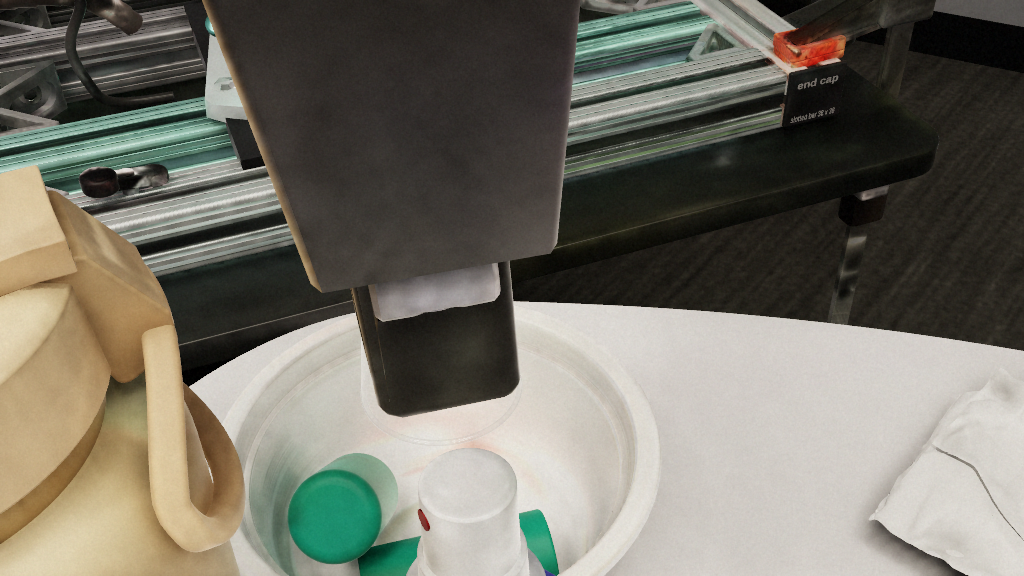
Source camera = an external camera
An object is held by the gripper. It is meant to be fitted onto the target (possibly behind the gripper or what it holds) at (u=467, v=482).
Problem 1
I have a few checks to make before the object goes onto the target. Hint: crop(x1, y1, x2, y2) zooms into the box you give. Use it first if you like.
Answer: crop(260, 280, 550, 570)
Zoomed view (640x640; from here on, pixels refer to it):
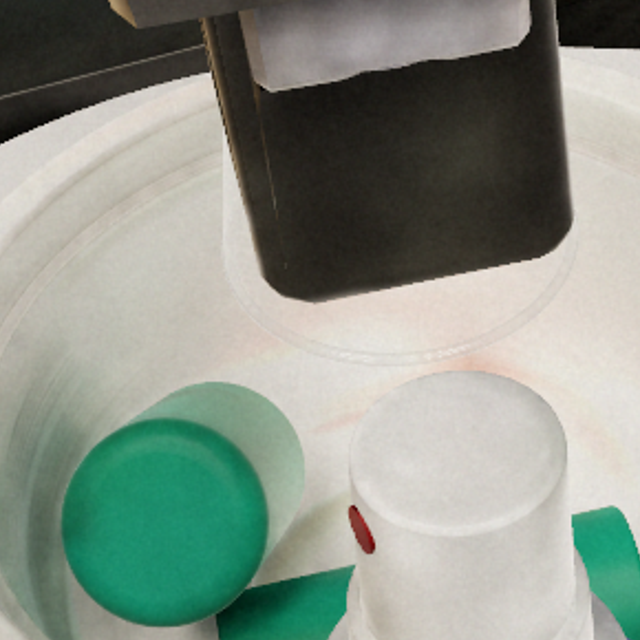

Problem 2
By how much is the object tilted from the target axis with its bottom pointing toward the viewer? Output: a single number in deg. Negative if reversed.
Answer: 1

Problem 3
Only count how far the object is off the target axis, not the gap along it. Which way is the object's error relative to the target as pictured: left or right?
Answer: Left

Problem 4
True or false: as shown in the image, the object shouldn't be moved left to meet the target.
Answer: True

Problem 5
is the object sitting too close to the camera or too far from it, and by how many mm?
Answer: too far from the camera, 6.0 mm

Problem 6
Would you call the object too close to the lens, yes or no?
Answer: No
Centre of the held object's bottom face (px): [401, 239]
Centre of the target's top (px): [457, 446]
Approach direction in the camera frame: [0.03, 0.78, 0.62]
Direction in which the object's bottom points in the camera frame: [0.02, 0.79, 0.61]
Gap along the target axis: 17.5 mm
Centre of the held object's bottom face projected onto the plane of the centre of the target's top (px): [416, 394]
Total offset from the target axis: 6.7 mm
